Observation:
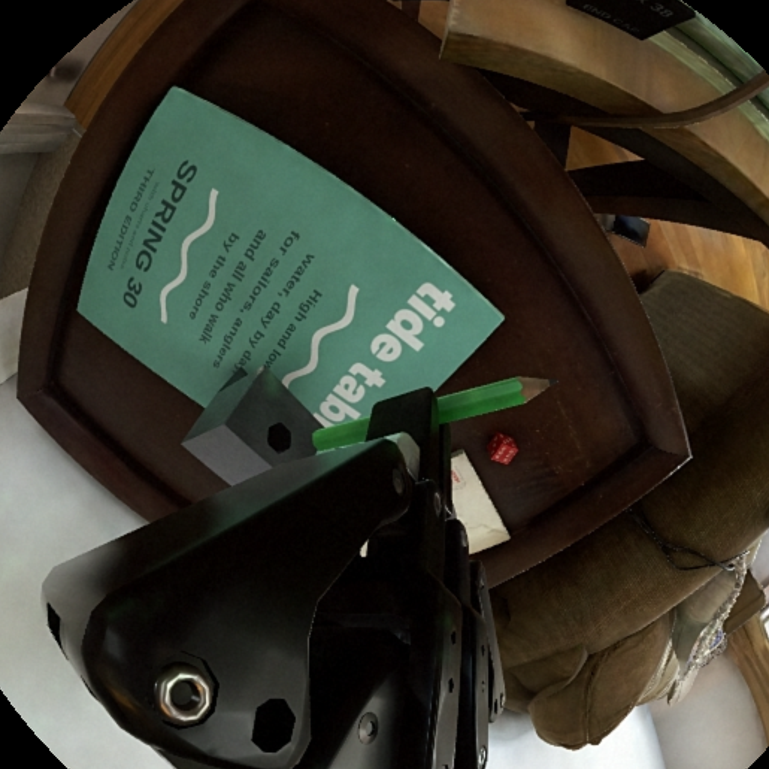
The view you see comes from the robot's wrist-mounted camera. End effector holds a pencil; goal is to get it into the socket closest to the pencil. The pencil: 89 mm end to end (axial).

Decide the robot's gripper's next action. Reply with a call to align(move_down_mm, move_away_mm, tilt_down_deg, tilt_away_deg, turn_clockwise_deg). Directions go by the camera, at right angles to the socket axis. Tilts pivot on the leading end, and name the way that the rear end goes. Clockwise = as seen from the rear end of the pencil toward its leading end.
align(-5.0, -9.8, 0, -9, 0)
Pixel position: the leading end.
(318, 440)
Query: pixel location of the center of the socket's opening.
(279, 437)
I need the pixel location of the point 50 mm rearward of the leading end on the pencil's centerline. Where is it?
(439, 410)
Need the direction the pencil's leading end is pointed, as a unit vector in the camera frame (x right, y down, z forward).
[-0.90, 0.23, 0.36]
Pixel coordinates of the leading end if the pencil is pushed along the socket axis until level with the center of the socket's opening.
(300, 445)
